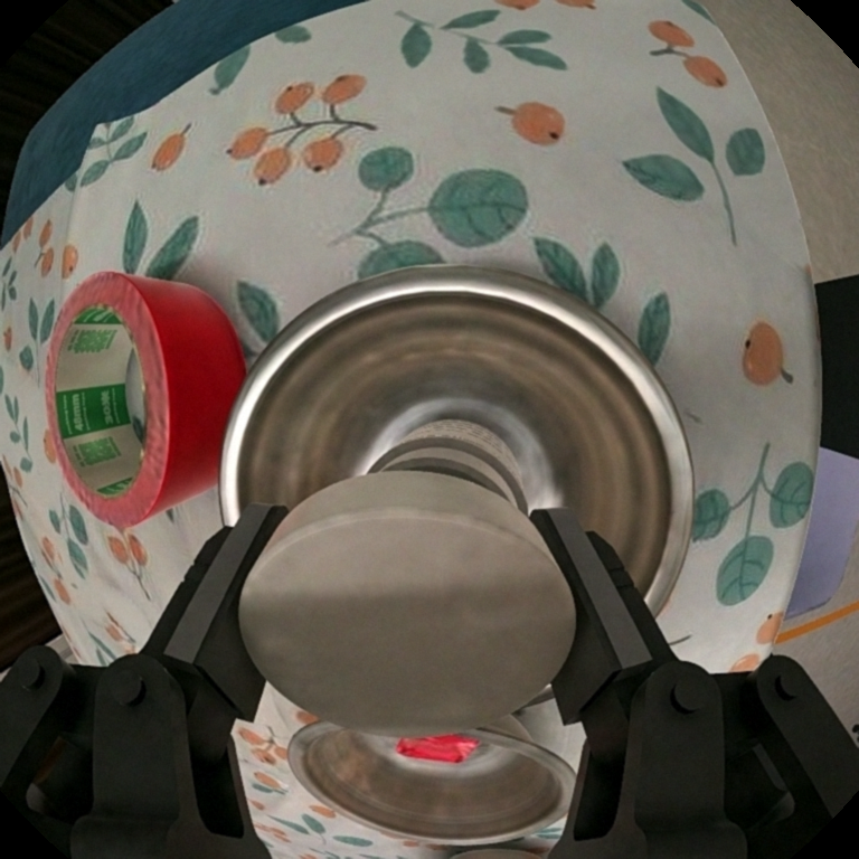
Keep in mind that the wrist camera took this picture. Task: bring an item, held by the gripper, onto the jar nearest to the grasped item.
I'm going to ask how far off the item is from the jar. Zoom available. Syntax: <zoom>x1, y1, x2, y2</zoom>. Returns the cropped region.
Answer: <zoom>140, 400, 590, 850</zoom>
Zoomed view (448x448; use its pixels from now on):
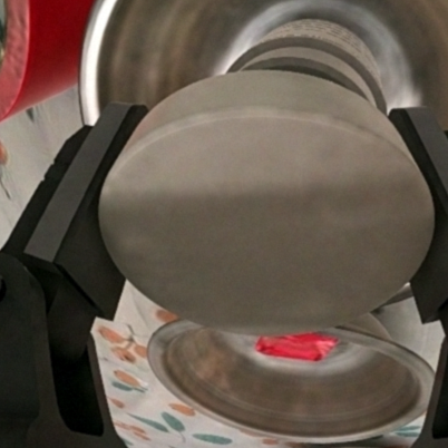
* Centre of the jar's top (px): (291, 142)
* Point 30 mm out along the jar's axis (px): (263, 216)

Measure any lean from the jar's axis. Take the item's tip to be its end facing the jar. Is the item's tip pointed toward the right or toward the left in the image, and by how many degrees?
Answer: Toward the left, 12.6°

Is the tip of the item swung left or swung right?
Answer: It's swung left.
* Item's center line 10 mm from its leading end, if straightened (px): (252, 242)

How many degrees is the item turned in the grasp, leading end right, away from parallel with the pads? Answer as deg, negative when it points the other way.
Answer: 0.0
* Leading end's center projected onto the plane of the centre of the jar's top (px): (293, 136)
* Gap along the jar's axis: 29 mm

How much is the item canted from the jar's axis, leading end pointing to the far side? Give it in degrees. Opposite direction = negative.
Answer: -2.7

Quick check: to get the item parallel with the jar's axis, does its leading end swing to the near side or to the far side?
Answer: Far side

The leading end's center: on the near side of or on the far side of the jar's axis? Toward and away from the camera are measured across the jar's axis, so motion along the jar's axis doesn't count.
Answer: Near side
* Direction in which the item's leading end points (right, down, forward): [-0.03, -0.27, 0.96]
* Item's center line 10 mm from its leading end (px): (265, 248)
